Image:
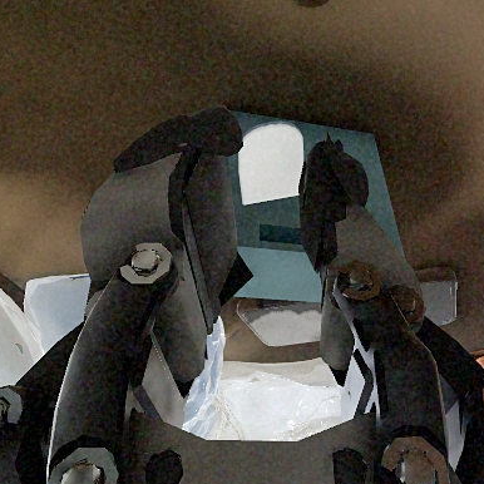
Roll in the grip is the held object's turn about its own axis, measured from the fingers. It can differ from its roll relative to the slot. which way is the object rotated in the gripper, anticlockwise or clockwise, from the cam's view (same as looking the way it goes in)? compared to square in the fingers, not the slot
anticlockwise
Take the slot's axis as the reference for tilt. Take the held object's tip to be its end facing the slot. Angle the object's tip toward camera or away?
toward
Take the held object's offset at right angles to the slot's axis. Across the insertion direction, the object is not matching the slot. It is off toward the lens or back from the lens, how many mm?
Toward the lens, 8 mm.
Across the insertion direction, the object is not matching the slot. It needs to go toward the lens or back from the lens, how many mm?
Back from the lens, 8 mm.
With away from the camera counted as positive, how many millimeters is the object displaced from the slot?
-8 mm
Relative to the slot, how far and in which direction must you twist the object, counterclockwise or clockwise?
Twist it 11° clockwise.
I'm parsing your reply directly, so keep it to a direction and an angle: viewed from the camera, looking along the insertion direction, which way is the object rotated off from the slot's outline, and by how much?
counterclockwise 11°
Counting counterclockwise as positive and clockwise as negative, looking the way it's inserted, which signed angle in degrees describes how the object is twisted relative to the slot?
11°
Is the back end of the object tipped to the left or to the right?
left
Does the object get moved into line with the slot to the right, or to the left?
right
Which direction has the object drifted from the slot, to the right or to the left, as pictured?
It has drifted to the left.
